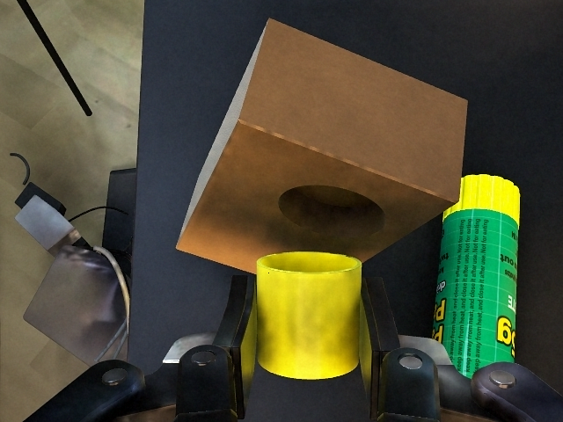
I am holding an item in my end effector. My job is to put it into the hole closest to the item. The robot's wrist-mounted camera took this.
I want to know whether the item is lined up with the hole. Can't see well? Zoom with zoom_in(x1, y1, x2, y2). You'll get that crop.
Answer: zoom_in(150, 112, 460, 422)
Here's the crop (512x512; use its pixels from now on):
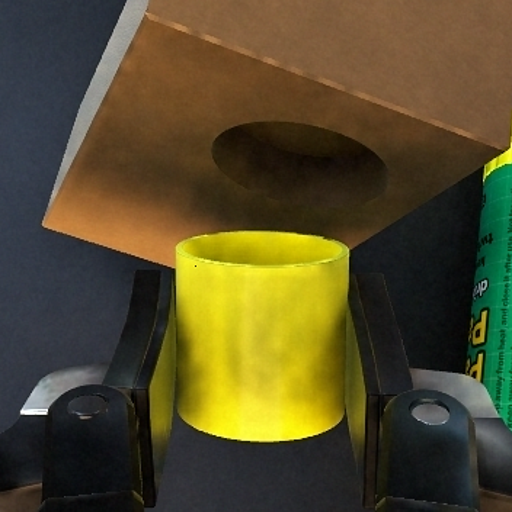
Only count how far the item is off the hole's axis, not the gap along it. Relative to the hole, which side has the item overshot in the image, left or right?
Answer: Left
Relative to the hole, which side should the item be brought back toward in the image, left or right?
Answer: Right
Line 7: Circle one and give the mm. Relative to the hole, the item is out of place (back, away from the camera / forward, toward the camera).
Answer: Forward, toward the camera, 1.5 mm
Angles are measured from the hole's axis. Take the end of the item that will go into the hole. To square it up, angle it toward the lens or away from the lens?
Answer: Away from the lens
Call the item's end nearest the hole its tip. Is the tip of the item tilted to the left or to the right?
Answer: The tip is tilted to the left.
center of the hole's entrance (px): (299, 167)
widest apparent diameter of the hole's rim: 180 px
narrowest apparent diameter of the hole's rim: 80 px
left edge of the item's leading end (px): (176, 244)
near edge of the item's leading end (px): (268, 266)
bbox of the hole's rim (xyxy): [211, 121, 389, 207]
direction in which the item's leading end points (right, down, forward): [0.00, -0.99, -0.12]
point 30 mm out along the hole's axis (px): (268, 322)
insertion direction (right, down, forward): [0.21, -0.88, 0.43]
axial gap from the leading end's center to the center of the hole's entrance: 17.4 mm
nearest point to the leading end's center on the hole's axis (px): (282, 254)
